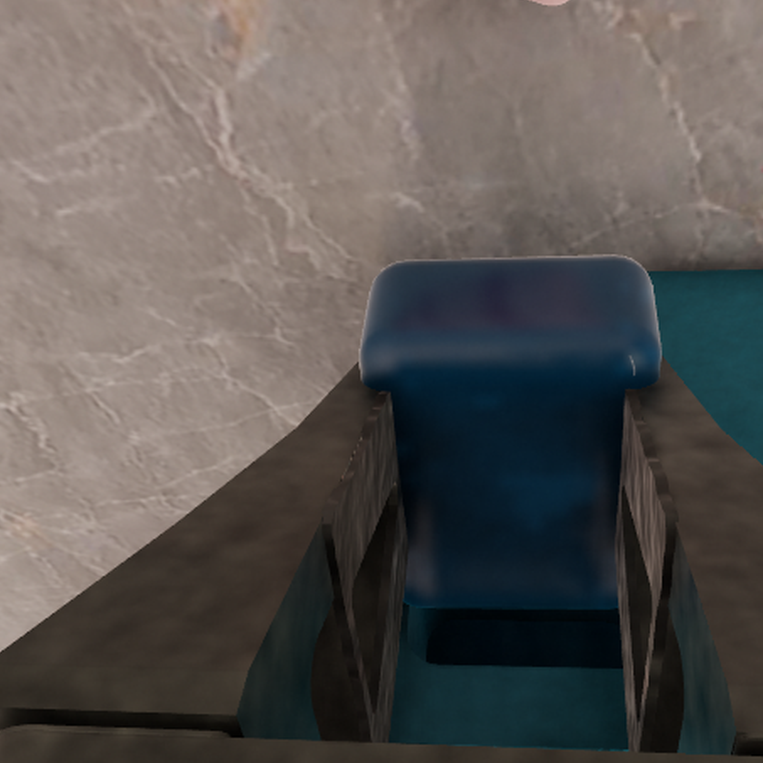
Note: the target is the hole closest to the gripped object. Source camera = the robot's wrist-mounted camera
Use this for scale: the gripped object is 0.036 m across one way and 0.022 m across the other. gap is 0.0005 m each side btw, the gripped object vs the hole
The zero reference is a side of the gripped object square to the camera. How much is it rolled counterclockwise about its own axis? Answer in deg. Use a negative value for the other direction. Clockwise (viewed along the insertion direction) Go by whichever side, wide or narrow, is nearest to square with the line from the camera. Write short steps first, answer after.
Across its leading end, its midline runs from (404, 564) to (625, 566)
Square to the camera, that would run from (404, 567) to (625, 563)
So it's rolled about 1° clockwise
Answer: -1

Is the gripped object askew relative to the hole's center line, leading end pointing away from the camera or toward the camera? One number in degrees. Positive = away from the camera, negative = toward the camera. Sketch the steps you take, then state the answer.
If it were straight, the gripped object would be seen about 30° from end-on
It's seen about 41° from end-on
Its tail end leans 41 - 30 = 11° away from the camera, so its leading end points toward the camera
Answer: -11

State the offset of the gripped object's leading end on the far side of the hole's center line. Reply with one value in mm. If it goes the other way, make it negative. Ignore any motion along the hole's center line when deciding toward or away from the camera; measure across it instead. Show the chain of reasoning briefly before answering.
Leading end at (514, 565), hole at (529, 597)
Gap along the axis ≈ 5.7 mm
Pushed straight in, it lands at (514, 584)
Its miss has a component of 13.7 px away from the camera
Scale that way ≈ 5.73 px/mm
Offset = 13.7 / 5.73 = 2.4 mm
Answer: +2.4

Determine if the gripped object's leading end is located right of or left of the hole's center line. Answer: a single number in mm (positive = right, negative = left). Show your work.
Leading end at (514, 565), hole at (529, 597)
Gap along the axis ≈ 5.7 mm
Pushed straight in, it lands at (514, 584)
Its miss has a component of 15.1 px left
Scale that way ≈ 6.54 px/mm
Offset = 15.1 / 6.54 = 2.3 mm
Answer: -2.3
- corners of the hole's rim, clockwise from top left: (414, 532), (648, 534), (657, 669), (404, 664)
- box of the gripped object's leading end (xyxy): [399, 519, 630, 616]
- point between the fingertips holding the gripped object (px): (511, 386)
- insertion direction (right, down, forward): [0.09, 0.58, 0.81]
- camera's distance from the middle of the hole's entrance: 17.6 cm
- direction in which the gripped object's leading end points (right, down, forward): [0.08, 0.72, 0.69]
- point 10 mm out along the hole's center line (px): (529, 564)
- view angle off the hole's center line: 29°
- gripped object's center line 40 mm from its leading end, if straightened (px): (509, 399)
